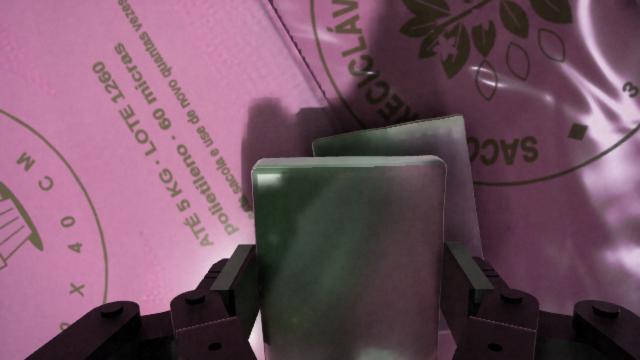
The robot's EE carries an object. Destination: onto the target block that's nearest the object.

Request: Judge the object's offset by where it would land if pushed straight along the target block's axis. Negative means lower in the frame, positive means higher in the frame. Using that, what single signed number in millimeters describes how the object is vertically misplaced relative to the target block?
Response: -5.8 mm

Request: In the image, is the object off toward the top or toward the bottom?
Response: Bottom

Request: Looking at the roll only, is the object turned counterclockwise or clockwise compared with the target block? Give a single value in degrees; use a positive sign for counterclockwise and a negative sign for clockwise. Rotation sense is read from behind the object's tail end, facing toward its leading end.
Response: -8

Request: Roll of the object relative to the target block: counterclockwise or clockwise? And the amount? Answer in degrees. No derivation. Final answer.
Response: 8° clockwise

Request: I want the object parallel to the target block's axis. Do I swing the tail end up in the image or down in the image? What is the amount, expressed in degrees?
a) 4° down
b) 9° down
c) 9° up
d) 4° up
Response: c

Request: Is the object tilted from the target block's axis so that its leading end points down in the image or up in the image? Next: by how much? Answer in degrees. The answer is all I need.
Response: 9° up

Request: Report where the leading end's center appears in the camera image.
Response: [348, 255]

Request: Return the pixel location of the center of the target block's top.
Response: [403, 234]

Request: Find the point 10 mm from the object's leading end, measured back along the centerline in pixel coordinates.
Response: [349, 268]

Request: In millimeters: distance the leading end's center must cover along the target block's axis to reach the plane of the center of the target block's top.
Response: Hard to tell when looking along the axis: about 5 to 22 mm. A side view would help.

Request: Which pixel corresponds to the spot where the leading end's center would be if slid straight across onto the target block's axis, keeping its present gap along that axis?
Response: [406, 239]

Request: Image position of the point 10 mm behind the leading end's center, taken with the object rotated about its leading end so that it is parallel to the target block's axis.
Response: [348, 263]

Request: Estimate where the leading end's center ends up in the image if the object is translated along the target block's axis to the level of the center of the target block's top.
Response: [348, 249]

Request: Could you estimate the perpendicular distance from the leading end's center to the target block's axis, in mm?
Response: 21.0
